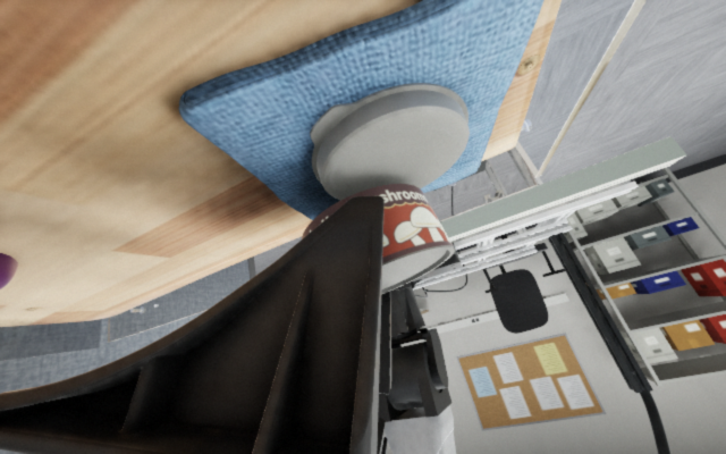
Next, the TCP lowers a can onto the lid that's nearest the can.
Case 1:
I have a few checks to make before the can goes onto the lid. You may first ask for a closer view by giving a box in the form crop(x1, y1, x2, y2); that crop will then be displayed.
crop(210, 20, 530, 340)
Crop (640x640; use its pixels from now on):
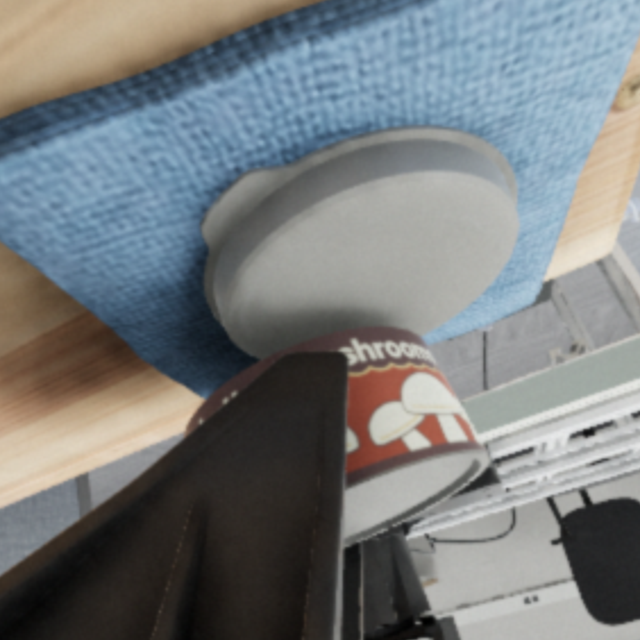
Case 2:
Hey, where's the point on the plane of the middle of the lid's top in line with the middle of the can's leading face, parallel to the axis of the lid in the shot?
[300, 373]
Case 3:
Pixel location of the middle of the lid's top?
[370, 295]
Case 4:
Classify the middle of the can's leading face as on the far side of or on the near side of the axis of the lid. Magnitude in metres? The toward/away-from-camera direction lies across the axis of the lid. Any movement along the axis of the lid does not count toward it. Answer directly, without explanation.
0.0264 m to the far side
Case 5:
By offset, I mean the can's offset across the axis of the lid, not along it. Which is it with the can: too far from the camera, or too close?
Too far from the camera, 26.4 mm.
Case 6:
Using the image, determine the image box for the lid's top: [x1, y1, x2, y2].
[223, 175, 522, 369]
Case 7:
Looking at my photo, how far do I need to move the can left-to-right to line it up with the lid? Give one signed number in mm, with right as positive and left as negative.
+20.9 mm
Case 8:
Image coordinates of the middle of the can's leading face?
[310, 409]
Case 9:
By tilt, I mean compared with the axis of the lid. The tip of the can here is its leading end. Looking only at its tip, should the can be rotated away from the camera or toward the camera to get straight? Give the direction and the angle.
Toward the camera, 2°
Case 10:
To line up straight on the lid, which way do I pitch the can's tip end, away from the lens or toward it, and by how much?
Toward the lens, 2°
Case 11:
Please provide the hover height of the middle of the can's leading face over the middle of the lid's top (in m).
0.0102
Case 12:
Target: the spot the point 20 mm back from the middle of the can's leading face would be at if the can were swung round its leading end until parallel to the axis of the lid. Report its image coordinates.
[332, 483]
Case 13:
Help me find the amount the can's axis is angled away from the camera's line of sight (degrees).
67
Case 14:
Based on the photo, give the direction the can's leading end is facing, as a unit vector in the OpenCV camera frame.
[-0.36, -0.85, 0.39]
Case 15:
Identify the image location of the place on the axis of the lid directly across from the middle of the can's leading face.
[385, 337]
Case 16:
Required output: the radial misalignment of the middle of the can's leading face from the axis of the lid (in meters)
0.0337
